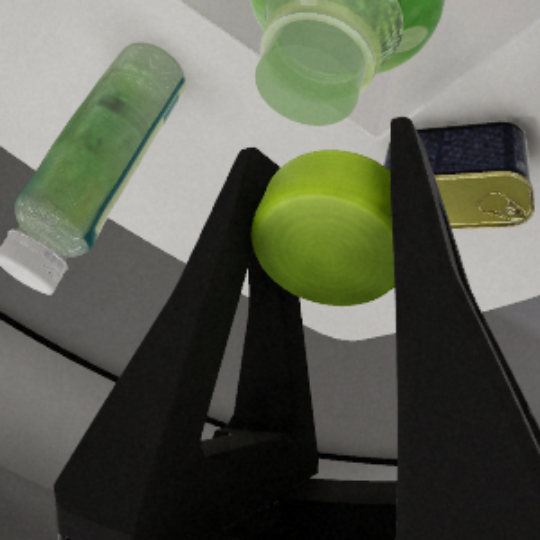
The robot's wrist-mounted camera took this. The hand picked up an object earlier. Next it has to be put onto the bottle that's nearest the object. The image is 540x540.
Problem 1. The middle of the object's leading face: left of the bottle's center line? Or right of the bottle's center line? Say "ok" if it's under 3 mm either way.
right

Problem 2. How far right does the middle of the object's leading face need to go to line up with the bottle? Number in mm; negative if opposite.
-15

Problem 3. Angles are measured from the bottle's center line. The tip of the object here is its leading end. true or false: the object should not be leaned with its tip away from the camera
true
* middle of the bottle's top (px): (305, 88)
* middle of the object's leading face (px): (338, 215)
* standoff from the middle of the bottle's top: 31 mm
